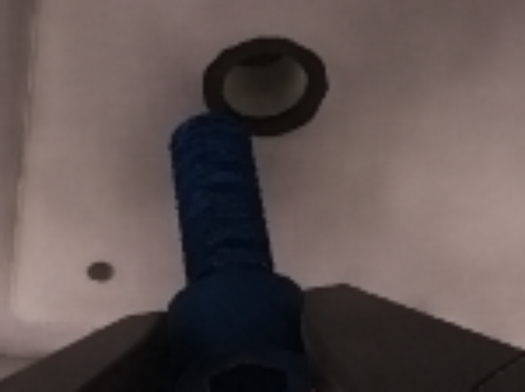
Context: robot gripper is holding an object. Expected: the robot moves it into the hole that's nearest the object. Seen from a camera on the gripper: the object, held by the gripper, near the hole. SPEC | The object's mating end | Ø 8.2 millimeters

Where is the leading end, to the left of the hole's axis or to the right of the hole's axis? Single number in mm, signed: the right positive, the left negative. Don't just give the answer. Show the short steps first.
Leading end at (209, 140), hole at (265, 88)
Gap along the axis ≈ 4.3 mm
Pushed straight in, it lands at (206, 114)
Its miss has a component of 61.4 px to the left
Scale that way ≈ 9.67 px/mm
Offset = 61.4 / 9.67 = 6.3 mm
So: -6.3
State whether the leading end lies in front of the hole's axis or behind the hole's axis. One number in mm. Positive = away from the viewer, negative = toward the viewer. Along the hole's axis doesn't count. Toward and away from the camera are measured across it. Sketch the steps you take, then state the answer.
Leading end at (209, 140), hole at (265, 88)
Gap along the axis ≈ 4.3 mm
Pushed straight in, it lands at (206, 114)
Its miss has a component of 17.0 px away from the viewer
Scale that way ≈ 7.68 px/mm
Offset = 17.0 / 7.68 = 2.2 mm
So: 2.2
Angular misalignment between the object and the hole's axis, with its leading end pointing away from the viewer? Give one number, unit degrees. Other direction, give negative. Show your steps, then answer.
Leading end at (209, 140)
20 mm back along its center line: (235, 306)
If it were straight, that would be at (224, 283)
The difference has a component of 27.9 px away from the viewer
At about 7.63 px/mm, that's 27.9 / 7.63 = 3.7 mm
Its rear end leans asin(3.7 / 20) = 11° that way, so its leading end points toward the viewer
So: -11
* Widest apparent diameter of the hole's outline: 86 px
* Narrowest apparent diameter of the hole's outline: 68 px
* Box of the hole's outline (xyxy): [222, 52, 308, 122]
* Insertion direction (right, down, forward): [-0.02, -0.67, 0.74]
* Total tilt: 11 degrees
